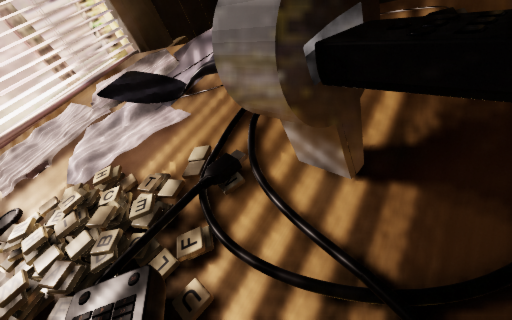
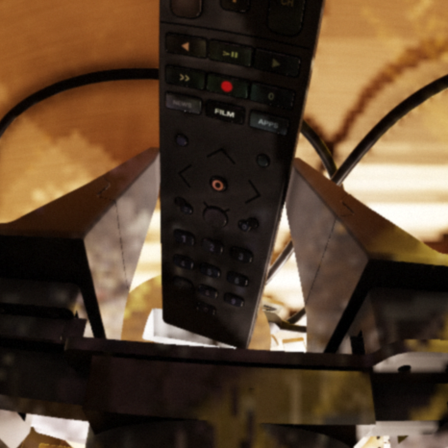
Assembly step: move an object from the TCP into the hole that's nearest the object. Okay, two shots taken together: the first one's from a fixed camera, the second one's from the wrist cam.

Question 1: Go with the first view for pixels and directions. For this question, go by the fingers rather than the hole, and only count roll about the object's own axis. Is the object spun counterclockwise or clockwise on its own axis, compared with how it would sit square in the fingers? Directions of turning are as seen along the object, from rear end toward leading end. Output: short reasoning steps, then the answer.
Across its leading end, its midline runs from (342, 30) to (343, 69)
Square in the fingers, that would run from (339, 32) to (347, 67)
So it's rolled about 18° clockwise
Answer: Clockwise

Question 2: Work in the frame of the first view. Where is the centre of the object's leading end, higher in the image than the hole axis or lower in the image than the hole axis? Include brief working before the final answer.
Leading end at (343, 50), hole at (337, 42)
Gap along the axis ≈ 8.8 mm
Pushed straight in, it lands at (326, 50)
Its miss has a component of 8.2 px down in the image
Scale that way ≈ 2.3 px/mm
Offset = 8.2 / 2.3 = 3.6 mm
Answer: Lower

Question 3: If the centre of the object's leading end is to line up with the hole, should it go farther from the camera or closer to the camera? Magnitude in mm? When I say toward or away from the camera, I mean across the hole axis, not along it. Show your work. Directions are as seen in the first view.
The first view: leading end at (343, 50), hole at (337, 42)
The second view: leading end at (209, 324), hole at (191, 331)
Let g be the gap along the axis, d the offset away from the first view's camera, and s the offset downward in the first view
s ≈ 3.6 mm
In the first view it looks 2.9 mm out along the axis: 0.83 g + 0.55 d - 0.01 s = 2.9
In the second view it looks 8.6 mm across the axis (right is positive): -0.86 d + 0.51 s = 8.6
Solving: g = 8.7 mm, d = -7.9 mm
Answer: 7.9 mm farther

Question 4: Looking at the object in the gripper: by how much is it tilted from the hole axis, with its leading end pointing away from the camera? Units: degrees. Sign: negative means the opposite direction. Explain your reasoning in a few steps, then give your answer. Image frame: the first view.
If it were straight, the object would be seen about 58° from end-on
It's seen about 59° from end-on
Its rear end leans 59 - 58 = 1° farther from the camera, so its leading end points closer to the camera
Answer: -1

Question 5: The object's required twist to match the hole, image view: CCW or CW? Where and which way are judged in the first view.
CCW

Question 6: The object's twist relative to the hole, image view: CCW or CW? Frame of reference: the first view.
CW

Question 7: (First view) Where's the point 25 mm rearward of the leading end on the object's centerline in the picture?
(401, 50)

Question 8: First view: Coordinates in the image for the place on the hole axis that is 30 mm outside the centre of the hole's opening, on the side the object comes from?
(401, 41)

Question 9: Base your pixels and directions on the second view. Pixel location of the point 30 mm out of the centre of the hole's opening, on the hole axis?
(194, 294)

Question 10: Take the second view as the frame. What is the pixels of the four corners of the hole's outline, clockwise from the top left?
(150, 307), (239, 322), (234, 356), (141, 340)

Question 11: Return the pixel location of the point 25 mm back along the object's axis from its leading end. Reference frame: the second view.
(213, 292)

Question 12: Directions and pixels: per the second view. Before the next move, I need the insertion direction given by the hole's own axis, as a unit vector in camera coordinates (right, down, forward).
[-0.07, 0.63, 0.77]

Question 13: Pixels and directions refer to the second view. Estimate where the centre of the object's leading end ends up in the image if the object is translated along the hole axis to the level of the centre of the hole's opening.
(208, 334)
